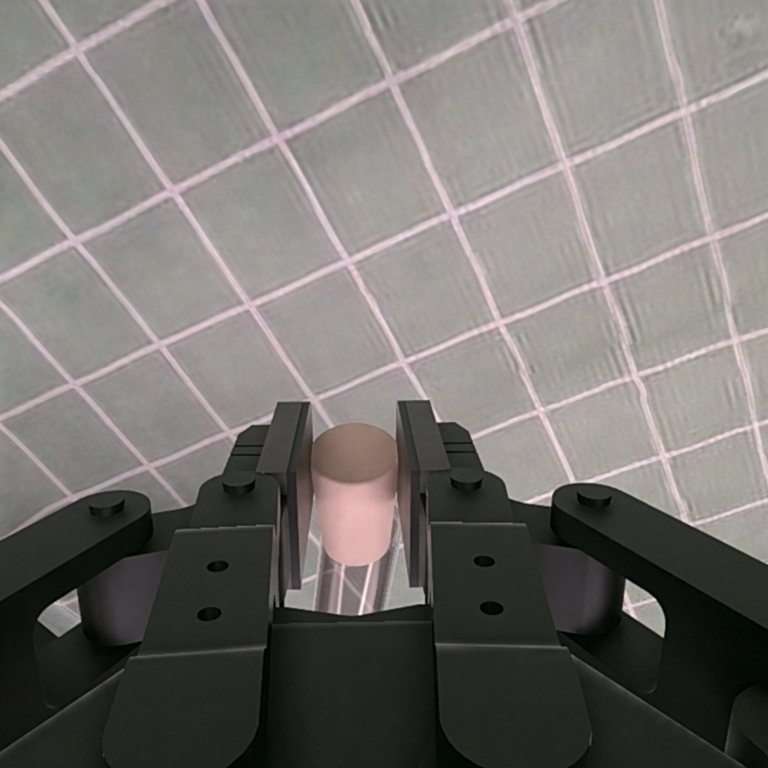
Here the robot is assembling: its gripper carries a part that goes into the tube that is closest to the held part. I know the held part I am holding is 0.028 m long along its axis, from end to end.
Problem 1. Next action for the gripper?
Swing the part's rear end 7 deg to the right, pivoting on its leading end. Shift the part 0.9 mm to the right and 8.0 mm further from the camera. Then slide it straight in.
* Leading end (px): (356, 540)
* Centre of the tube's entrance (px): (363, 518)
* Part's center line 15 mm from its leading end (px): (355, 494)
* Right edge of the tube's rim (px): (399, 524)
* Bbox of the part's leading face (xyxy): [322, 514, 390, 568]
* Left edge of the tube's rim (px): (327, 513)
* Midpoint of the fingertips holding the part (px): (354, 457)
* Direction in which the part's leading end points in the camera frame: [-0.01, 0.78, 0.62]
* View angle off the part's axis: 40 deg
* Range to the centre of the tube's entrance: 18.6 cm
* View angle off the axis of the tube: 43 deg
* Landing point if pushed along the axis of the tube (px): (355, 543)
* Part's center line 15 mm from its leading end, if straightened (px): (363, 494)
